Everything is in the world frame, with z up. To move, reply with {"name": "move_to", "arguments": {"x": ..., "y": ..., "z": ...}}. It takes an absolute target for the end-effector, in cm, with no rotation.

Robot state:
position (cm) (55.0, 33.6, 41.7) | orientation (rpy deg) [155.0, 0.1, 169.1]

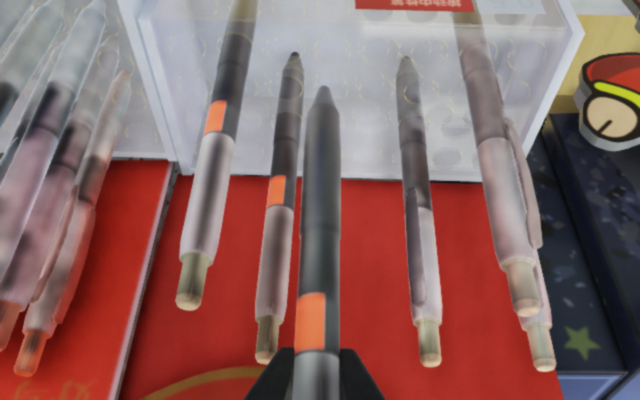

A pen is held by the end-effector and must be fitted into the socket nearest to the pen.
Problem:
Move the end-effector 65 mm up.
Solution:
{"name": "move_to", "arguments": {"x": 55.0, "y": 33.6, "z": 48.2}}

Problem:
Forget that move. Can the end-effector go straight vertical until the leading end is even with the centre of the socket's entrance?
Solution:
{"name": "move_to", "arguments": {"x": 55.0, "y": 33.6, "z": 39.3}}
